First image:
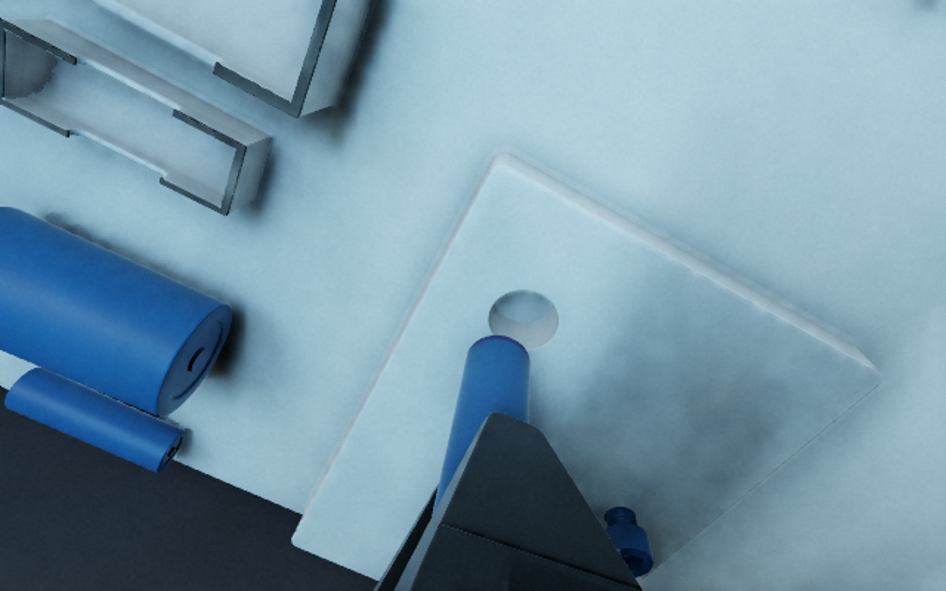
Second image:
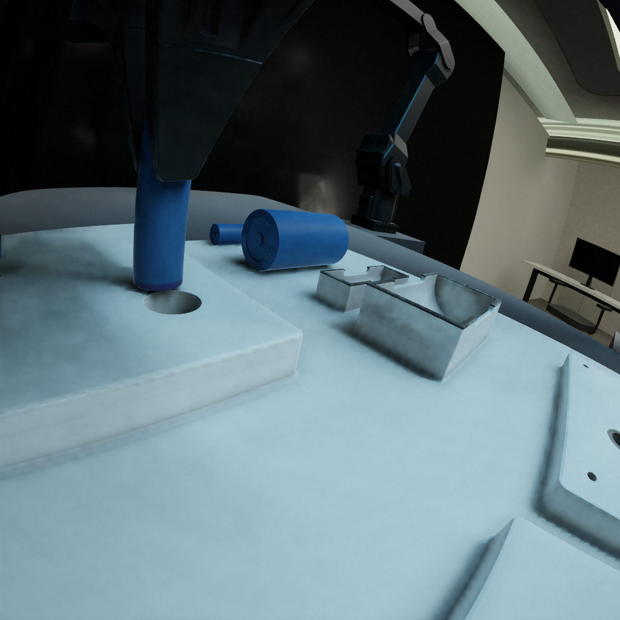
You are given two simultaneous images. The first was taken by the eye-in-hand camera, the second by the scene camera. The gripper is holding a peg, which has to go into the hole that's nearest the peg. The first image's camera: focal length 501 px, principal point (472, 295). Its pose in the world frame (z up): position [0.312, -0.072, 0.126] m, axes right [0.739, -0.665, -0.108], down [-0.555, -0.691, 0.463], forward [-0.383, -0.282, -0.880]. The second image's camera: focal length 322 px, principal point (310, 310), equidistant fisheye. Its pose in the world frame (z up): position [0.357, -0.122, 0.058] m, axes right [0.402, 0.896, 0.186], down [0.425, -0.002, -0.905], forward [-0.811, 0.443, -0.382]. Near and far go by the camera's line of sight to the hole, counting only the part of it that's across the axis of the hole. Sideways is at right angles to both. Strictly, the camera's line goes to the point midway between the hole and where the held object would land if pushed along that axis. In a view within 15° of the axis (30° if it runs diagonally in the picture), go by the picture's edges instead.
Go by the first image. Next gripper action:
Shift the peg 5.4 mm right and 11.4 mm towards the camera. Then push it straight in.
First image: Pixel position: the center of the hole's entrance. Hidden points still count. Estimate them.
(523, 321)
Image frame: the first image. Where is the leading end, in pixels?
(498, 360)
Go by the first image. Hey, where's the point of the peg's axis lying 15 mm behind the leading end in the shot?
(493, 399)
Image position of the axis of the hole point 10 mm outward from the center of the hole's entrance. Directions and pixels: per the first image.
(522, 344)
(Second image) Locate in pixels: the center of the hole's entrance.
(172, 301)
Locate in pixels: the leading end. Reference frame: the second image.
(157, 282)
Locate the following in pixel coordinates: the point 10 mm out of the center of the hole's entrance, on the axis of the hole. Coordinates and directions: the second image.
(173, 267)
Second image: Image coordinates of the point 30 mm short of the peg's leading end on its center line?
(163, 185)
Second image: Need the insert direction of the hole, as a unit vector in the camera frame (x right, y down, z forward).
[-0.19, 0.91, 0.38]
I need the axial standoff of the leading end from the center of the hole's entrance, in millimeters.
1.2 mm
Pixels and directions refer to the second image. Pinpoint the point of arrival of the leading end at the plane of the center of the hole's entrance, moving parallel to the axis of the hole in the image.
(157, 285)
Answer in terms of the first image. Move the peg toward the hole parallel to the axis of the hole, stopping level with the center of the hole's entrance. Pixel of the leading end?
(498, 358)
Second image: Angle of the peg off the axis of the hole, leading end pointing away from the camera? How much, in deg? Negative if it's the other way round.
-1
